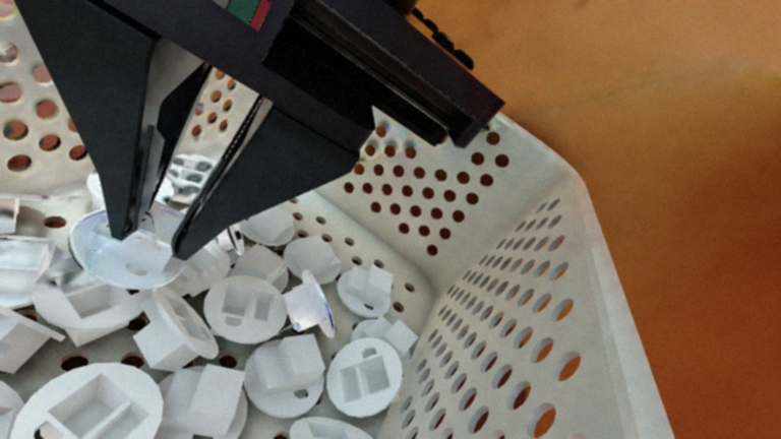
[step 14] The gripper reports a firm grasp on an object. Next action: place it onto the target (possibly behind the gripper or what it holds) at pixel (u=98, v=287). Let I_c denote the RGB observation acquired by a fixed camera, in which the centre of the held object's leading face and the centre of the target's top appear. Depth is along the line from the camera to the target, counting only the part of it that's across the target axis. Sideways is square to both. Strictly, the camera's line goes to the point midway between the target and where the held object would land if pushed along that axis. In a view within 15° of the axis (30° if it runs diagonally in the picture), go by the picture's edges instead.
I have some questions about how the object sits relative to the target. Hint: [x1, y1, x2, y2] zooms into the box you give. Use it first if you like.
[0, 110, 310, 420]
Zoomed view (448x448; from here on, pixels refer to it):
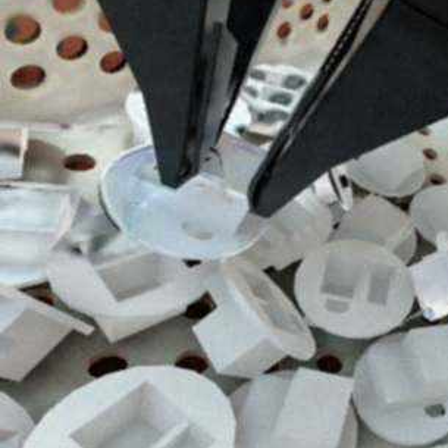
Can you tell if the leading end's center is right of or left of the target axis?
Right
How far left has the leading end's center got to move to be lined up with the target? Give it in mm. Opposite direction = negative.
+7
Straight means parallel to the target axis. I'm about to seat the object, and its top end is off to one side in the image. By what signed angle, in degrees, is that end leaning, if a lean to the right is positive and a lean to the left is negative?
12°
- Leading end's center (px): (188, 203)
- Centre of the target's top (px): (141, 257)
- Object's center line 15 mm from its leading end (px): (214, 161)
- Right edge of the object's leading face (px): (264, 218)
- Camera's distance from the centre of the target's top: 17.0 cm
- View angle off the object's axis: 43°
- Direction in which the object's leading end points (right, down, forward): [-0.65, 0.65, 0.39]
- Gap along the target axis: 21 mm
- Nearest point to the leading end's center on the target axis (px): (150, 197)
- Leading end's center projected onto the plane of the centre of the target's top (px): (177, 261)
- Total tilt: 12°
